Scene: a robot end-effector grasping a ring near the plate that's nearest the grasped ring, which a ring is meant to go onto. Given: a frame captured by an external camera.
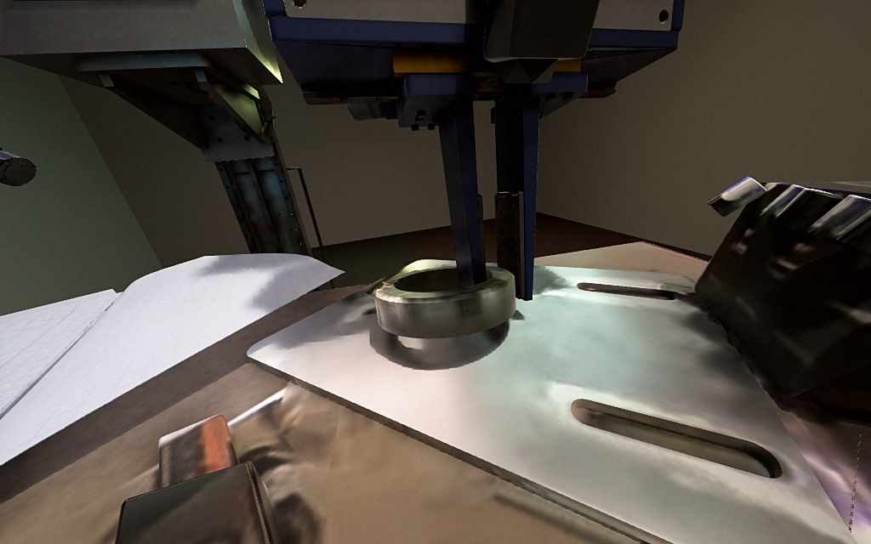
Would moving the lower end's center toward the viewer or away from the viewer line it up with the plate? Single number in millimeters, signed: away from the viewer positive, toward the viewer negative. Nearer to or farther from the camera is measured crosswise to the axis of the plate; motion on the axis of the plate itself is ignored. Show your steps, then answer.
Lower end at (446, 308), plate at (492, 312)
Gap along the axis ≈ 8.7 mm
Pushed straight on, it lands at (447, 323)
Its miss has a component of 9.0 px toward the viewer
Scale that way ≈ 1.05 px/mm
Offset = 9.0 / 1.05 = 8.6 mm
Answer: 8.6
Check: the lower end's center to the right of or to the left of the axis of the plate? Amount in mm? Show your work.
Lower end at (446, 308), plate at (492, 312)
Gap along the axis ≈ 8.7 mm
Pushed straight on, it lands at (447, 323)
Its miss has a component of 45.2 px to the left
Scale that way ≈ 1.91 px/mm
Offset = 45.2 / 1.91 = 23.7 mm
Answer: Left, 23.7 mm
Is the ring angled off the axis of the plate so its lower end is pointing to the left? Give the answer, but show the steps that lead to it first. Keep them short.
Lower end at (446, 308)
10 mm back along its center line: (443, 289)
If it were straight, that would be at (444, 290)
The difference has a component of 0.5 px to the left
At about 2.01 px/mm, that's 0.5 / 2.01 = 0.2 mm
Its upper end leans asin(0.2 / 10) = 1° that way, so its lower end points to the right
Answer: No
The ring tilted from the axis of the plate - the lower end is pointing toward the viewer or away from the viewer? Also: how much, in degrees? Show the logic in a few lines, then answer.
Lower end at (446, 308)
10 mm back along its center line: (443, 289)
If it were straight, that would be at (444, 290)
The difference has a component of 1.9 px away from the viewer
At about 0.93 px/mm, that's 1.9 / 0.93 = 2.0 mm
Its upper end leans asin(2.0 / 10) = 12° that way, so its lower end points toward the viewer
Answer: Toward, 12°
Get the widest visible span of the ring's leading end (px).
138 px
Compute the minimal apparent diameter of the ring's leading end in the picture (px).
47 px
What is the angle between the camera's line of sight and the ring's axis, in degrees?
71°
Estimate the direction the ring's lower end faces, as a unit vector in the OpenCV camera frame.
[0.11, 0.98, 0.19]
